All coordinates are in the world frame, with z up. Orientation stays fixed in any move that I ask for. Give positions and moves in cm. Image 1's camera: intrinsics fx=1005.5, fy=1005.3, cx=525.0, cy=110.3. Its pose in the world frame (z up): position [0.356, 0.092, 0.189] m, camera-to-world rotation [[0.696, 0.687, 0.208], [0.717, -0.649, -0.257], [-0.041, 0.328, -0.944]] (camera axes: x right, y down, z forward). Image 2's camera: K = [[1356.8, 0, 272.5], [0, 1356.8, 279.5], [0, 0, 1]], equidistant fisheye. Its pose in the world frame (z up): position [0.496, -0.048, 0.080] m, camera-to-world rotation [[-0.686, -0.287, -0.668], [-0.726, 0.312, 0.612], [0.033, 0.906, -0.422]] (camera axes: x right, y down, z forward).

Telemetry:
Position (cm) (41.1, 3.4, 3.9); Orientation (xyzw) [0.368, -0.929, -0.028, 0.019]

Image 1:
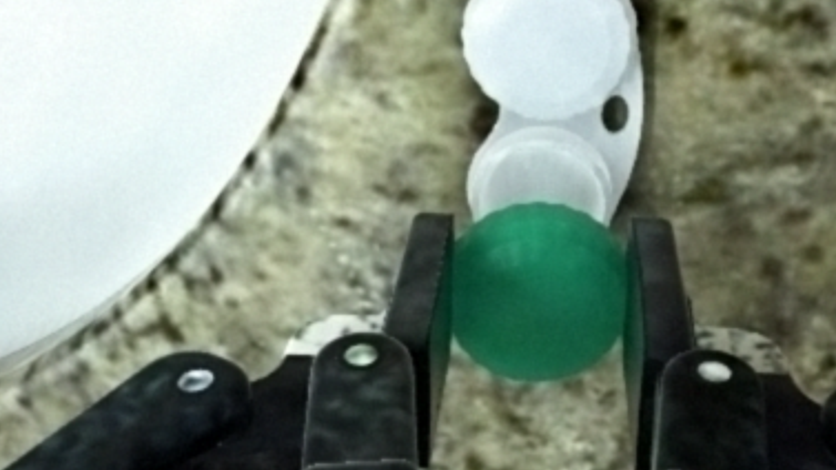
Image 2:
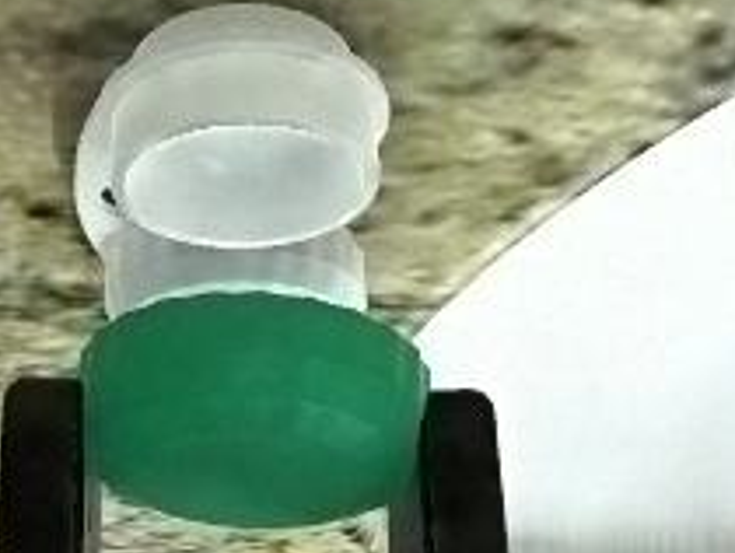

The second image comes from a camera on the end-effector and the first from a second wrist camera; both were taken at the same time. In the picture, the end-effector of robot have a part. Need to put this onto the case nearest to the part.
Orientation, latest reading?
[0.368, -0.929, -0.028, 0.019]

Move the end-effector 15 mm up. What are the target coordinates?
(41.1, 3.4, 5.4)

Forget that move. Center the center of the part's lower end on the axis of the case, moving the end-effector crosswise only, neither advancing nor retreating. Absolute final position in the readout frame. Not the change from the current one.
(40.8, 3.7, 3.9)
